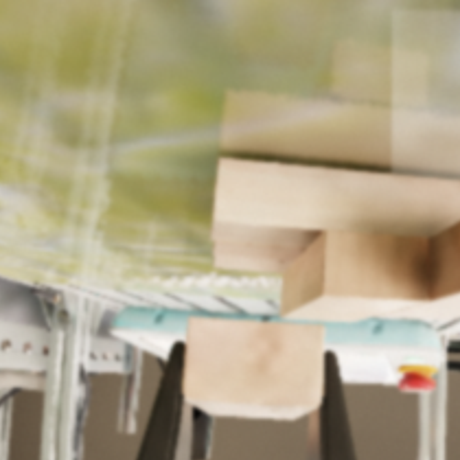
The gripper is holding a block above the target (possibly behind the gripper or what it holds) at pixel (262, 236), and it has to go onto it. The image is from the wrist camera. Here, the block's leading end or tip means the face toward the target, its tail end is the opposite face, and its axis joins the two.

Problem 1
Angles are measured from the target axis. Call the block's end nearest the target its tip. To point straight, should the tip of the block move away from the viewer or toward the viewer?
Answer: toward

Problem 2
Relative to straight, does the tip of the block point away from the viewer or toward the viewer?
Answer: away

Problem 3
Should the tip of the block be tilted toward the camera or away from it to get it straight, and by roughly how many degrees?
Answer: Toward the camera, 7°
